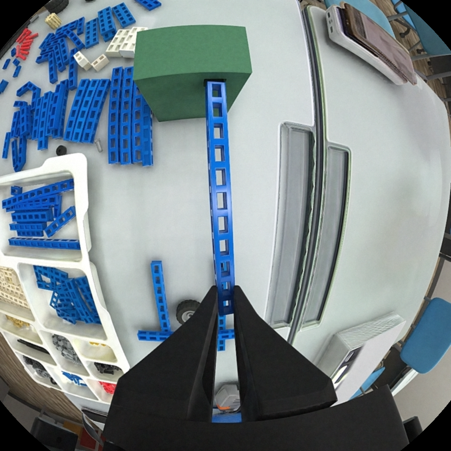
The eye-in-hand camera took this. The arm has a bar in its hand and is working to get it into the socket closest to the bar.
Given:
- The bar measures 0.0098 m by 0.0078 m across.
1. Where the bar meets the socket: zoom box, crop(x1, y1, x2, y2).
crop(170, 30, 270, 130)
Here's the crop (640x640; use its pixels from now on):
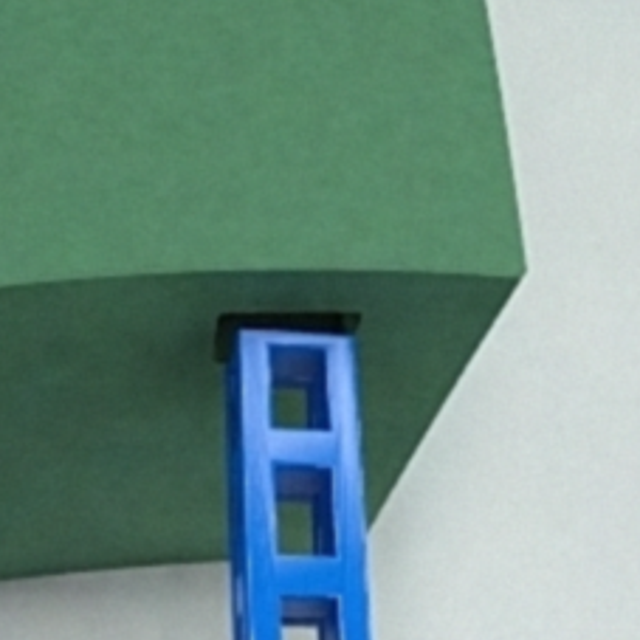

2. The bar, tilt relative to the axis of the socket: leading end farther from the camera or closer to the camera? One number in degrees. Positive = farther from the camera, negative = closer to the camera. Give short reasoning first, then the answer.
If it were straight, the bar would be seen about 64° from end-on
It's seen about 59° from end-on
Its tail end leans 64 - 59 = 5° closer to the camera, so its leading end points farther from the camera
Answer: 5

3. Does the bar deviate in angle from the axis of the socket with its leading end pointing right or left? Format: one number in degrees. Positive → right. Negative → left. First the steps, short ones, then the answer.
Leading end at [287, 352]
20 mm back along its center line: [296, 556]
If it were straight, that would be at [303, 562]
The difference has a component of 6.5 px left
At about 12.42 px/mm, that's 6.5 / 12.42 = 0.5 mm
Its tail end leans asin(0.5 / 20) = 1° that way, so its leading end points right
Answer: 1

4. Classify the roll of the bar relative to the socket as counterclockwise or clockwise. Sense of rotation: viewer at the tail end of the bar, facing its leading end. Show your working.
Across its leading end, its midline runs from [229, 349] to [344, 355]
Matched to the socket, that would run from [229, 351] to [345, 353]
So it's rolled about 4° clockwise
Answer: Clockwise

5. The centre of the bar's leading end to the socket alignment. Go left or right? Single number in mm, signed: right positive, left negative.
-0.2

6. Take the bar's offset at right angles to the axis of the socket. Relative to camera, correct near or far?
Far
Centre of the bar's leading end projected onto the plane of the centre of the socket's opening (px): [285, 325]
